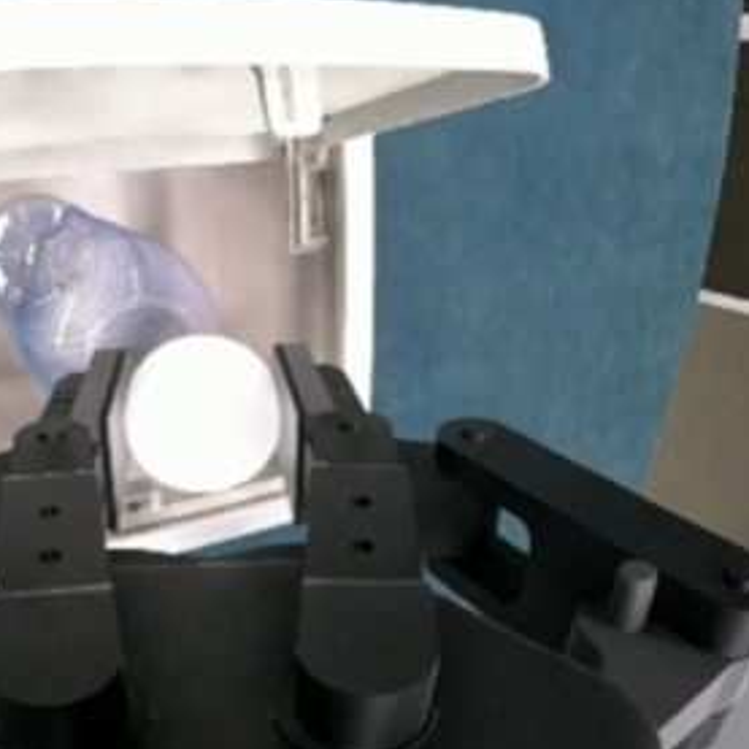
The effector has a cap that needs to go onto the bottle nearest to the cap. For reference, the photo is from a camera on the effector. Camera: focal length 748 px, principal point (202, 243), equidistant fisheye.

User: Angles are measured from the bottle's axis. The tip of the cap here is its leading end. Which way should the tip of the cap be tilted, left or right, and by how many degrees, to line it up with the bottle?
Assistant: Left, 22.2 degrees
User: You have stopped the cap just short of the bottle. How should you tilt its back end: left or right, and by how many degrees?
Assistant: Right, 22.2°
